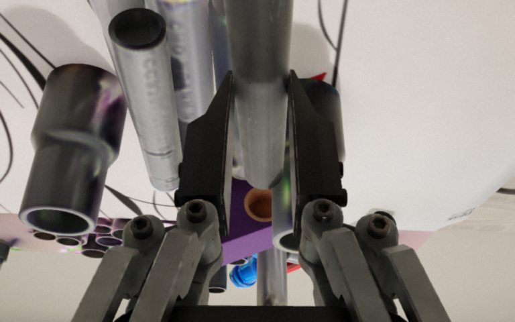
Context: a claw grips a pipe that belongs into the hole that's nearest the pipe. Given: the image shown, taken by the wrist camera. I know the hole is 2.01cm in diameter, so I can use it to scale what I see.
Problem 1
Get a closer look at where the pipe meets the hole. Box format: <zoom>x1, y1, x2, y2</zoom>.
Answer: <zoom>170, 70, 410, 310</zoom>
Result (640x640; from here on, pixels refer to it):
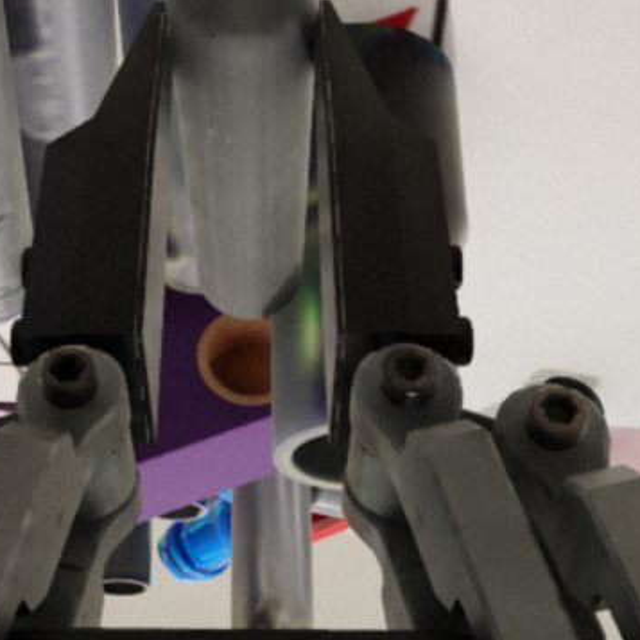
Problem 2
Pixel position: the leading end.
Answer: [249, 271]
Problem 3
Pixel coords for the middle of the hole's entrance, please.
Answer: [250, 355]
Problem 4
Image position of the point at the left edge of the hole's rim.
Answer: [207, 351]
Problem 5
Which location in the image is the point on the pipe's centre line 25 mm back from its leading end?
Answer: [247, 210]
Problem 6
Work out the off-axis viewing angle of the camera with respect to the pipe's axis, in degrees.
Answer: 24
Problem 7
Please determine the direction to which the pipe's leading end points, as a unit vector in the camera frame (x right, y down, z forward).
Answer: [0.02, 0.43, 0.90]
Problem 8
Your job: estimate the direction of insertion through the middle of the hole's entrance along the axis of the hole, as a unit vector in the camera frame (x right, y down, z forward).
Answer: [-0.03, 0.51, 0.86]
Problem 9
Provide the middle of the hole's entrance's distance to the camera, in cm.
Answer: 29.6 cm
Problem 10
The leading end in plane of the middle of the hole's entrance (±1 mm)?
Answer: No
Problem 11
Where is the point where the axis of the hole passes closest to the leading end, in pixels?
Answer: [265, 217]
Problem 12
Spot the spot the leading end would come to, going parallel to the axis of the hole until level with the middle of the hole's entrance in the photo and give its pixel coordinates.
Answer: [237, 403]
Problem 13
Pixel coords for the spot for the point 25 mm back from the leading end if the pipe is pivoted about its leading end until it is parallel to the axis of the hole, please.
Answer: [256, 198]
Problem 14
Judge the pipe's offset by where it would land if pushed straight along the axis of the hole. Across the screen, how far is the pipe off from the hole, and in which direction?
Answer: 2 mm to the left
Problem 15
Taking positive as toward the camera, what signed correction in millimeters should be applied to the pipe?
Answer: -12 mm
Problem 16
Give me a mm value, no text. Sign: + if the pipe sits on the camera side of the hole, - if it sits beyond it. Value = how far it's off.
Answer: 12
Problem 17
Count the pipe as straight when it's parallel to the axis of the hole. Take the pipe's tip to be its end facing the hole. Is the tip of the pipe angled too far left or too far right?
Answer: Too far right
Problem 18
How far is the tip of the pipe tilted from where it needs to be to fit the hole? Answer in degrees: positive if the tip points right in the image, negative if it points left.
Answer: +3°
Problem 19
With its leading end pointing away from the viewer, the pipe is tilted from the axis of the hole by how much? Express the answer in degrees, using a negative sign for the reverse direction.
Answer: 6
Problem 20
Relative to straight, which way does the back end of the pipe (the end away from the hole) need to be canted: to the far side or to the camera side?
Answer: Far side
